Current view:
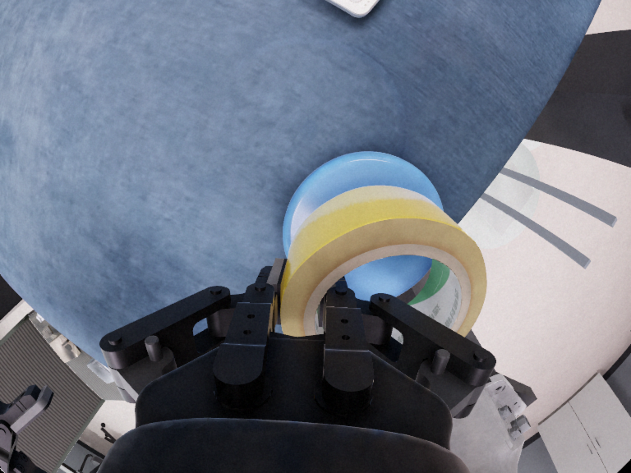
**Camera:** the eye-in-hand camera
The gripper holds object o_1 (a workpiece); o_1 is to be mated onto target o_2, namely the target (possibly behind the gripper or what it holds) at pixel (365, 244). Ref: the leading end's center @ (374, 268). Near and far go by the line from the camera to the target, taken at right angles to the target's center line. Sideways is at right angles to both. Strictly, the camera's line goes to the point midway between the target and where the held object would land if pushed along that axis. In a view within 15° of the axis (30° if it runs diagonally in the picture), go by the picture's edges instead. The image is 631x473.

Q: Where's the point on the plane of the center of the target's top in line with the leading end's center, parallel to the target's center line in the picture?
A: (372, 263)
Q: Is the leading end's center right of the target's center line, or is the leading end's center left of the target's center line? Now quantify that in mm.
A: 0.4 mm right
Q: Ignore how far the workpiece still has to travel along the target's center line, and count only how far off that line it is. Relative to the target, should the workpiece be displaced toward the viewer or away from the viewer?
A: Toward the viewer
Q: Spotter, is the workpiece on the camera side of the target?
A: No
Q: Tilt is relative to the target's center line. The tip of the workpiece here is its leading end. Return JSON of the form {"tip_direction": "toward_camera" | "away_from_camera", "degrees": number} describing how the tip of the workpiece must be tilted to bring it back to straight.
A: {"tip_direction": "away_from_camera", "degrees": 3}
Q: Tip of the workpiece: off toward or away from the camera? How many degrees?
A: Toward, 3°
